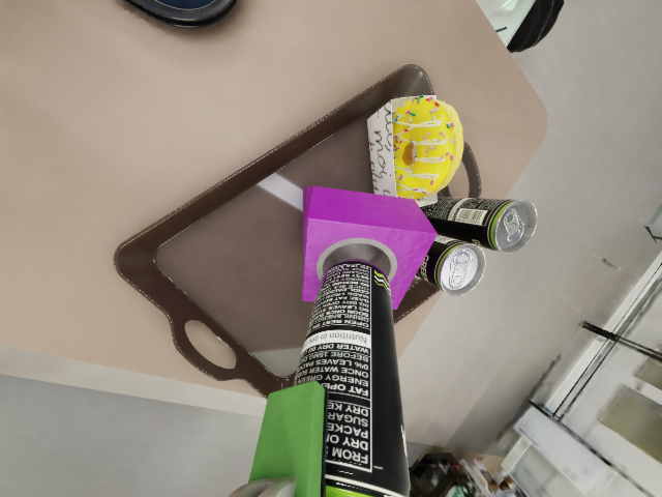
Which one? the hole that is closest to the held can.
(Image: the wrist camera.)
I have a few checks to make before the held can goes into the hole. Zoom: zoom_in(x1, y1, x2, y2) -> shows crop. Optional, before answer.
zoom_in(230, 127, 600, 497)
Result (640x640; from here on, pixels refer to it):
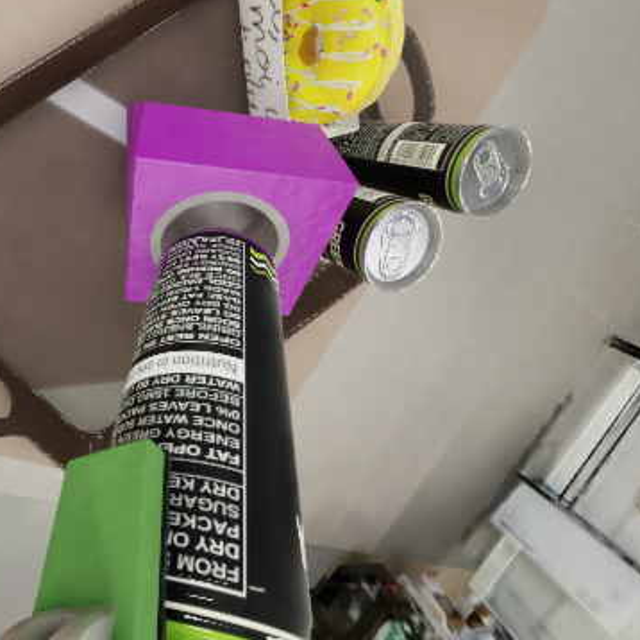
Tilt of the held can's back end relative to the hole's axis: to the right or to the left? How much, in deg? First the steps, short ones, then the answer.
Leading end at (216, 261)
50 mm back along its center line: (208, 361)
If it were straight, that would be at (227, 365)
The difference has a component of 17.9 px to the left
At about 2.83 px/mm, that's 17.9 / 2.83 = 6.3 mm
Its back end leans asin(6.3 / 50) = 7° that way, so its leading end points to the right
=> 7° left
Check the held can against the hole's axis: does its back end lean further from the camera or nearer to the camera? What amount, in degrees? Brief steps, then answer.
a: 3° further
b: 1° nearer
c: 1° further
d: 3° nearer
Leading end at (216, 261)
50 mm back along its center line: (208, 361)
If it were straight, that would be at (227, 365)
The difference has a component of 3.2 px nearer to the camera
At about 1.47 px/mm, that's 3.2 / 1.47 = 2.2 mm
Its back end leans asin(2.2 / 50) = 3° that way, so its leading end points further from the camera
=> d
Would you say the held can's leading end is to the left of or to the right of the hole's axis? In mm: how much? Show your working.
Leading end at (216, 261), hole at (218, 247)
Gap along the axis ≈ 5.8 mm
Pushed straight in, it lands at (215, 252)
Its miss has a component of 3.5 px to the left
Scale that way ≈ 2.12 px/mm
Offset = 3.5 / 2.12 = 1.7 mm
=> 1.7 mm left
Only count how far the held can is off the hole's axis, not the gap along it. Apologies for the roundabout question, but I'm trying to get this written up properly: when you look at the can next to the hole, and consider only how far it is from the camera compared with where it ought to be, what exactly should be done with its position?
Move it closer to the camera
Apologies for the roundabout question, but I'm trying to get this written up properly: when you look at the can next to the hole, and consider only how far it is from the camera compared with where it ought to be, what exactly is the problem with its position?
It's too far from the camera
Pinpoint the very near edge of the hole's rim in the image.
(214, 201)
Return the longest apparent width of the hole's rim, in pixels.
118
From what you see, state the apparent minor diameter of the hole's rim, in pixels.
85
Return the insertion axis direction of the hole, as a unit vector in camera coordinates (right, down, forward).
[0.02, -0.62, 0.78]
